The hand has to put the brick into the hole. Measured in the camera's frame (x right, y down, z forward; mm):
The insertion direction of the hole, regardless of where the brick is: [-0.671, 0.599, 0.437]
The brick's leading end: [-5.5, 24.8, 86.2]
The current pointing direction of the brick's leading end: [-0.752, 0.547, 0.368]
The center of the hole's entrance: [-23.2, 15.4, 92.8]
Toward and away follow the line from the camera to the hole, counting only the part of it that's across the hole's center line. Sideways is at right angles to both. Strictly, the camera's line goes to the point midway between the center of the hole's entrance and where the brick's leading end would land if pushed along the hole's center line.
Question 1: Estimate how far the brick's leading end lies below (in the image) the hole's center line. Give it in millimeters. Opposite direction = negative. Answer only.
+19
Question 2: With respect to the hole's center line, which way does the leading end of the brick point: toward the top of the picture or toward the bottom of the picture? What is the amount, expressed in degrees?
5 degrees up
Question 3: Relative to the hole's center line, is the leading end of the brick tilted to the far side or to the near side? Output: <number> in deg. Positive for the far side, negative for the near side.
-5
